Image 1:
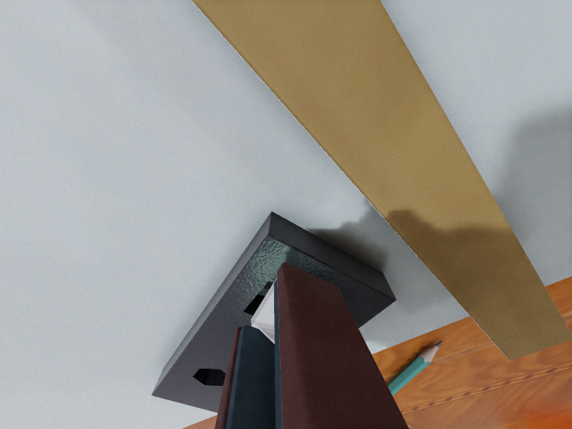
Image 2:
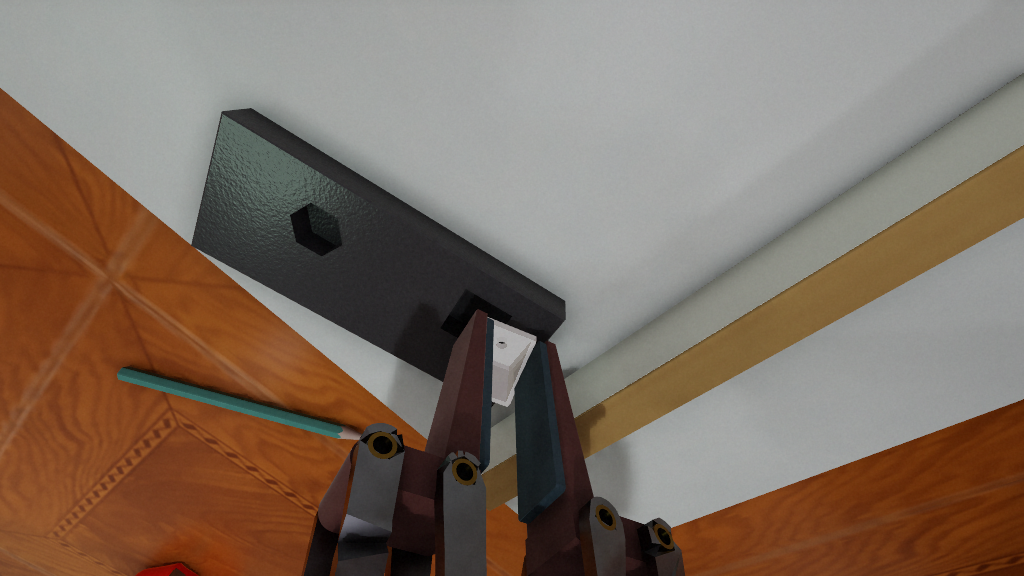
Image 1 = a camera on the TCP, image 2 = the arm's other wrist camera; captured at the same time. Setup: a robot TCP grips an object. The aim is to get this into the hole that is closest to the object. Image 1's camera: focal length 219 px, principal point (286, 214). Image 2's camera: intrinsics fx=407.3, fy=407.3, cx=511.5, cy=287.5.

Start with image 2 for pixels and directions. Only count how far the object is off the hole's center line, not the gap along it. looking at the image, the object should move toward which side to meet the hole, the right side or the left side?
the left side
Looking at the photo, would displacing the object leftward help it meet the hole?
Yes
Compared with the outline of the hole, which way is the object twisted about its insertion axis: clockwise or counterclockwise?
It's twisted counterclockwise.
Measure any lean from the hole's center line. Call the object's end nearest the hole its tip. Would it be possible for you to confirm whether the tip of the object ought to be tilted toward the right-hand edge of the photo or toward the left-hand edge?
It ought to be tilted toward the right-hand edge.
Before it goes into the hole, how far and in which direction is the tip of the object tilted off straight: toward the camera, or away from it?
13.0° toward the camera
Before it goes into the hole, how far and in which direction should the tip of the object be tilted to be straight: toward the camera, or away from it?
13.0° away from the camera
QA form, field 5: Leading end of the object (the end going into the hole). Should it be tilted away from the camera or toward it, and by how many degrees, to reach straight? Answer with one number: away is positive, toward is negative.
13.0°
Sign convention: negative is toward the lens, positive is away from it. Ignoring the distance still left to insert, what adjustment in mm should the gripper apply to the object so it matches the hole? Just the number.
-1.6
